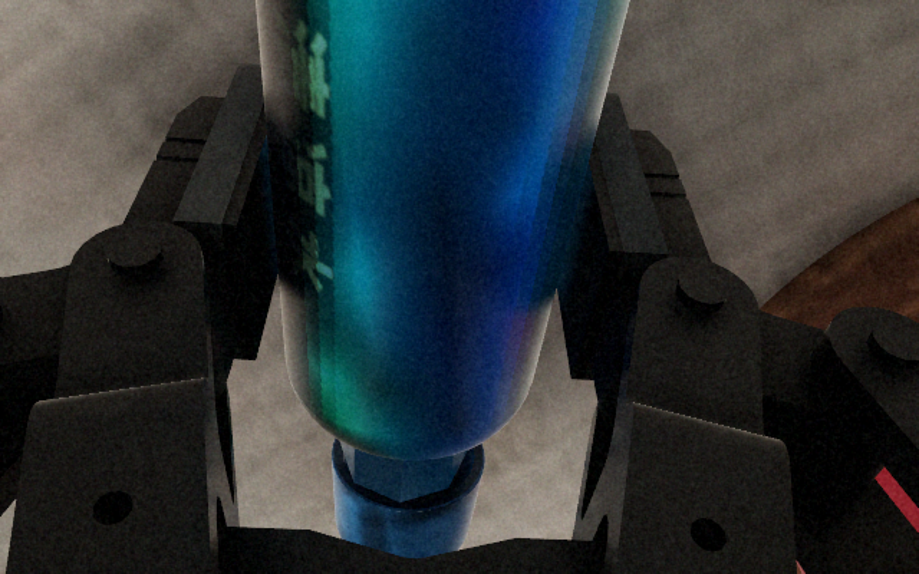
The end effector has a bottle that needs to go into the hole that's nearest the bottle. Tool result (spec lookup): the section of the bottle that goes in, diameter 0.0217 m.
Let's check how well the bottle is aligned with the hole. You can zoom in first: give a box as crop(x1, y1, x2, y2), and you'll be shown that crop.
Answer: crop(100, 24, 650, 574)
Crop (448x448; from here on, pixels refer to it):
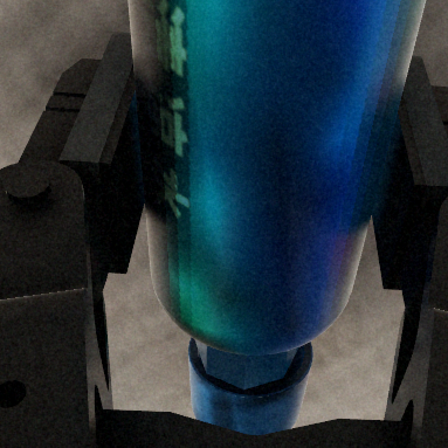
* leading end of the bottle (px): (247, 343)
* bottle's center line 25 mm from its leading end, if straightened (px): (254, 255)
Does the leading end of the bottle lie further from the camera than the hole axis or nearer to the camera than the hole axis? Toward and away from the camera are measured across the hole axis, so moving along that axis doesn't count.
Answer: nearer
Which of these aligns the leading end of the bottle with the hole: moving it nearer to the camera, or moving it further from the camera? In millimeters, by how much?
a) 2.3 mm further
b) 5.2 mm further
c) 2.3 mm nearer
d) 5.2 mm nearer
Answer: a
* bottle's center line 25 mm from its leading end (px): (253, 270)
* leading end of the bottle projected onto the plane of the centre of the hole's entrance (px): (246, 354)
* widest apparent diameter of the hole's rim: 107 px
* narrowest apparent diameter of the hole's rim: 77 px
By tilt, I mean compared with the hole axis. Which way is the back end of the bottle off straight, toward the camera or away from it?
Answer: Toward the camera, by 11°.
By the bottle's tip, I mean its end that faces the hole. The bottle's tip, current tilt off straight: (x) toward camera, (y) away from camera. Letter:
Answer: y
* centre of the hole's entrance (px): (251, 347)
